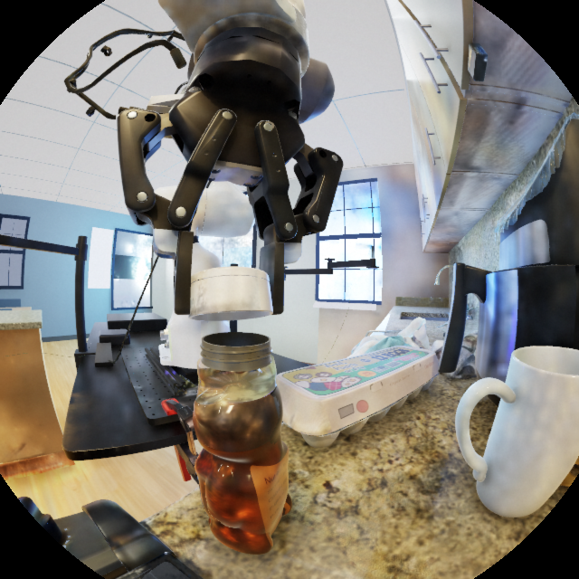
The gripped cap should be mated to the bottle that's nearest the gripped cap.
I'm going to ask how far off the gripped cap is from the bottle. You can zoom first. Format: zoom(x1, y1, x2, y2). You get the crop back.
zoom(180, 240, 310, 370)
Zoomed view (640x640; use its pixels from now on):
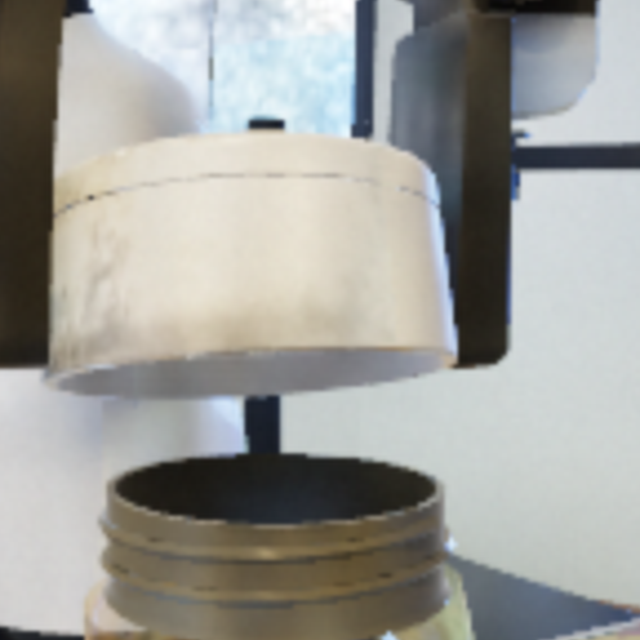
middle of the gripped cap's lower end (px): [250, 378]
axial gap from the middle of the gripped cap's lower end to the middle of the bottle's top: 10.1 mm
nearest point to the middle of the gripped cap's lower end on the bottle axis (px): [274, 381]
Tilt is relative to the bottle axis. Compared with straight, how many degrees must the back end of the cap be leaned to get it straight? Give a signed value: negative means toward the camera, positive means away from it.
-13.2°
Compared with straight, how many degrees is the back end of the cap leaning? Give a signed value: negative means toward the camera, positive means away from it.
+13.2°
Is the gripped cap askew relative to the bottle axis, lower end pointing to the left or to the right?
right
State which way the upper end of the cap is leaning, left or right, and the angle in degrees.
Left, 3.9 degrees
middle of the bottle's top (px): [275, 484]
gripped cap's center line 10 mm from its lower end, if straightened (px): [251, 275]
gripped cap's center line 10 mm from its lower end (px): [244, 277]
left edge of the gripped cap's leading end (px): [45, 389]
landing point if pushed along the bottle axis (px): [251, 479]
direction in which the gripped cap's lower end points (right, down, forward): [0.10, 0.97, -0.20]
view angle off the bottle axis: 77.7 deg
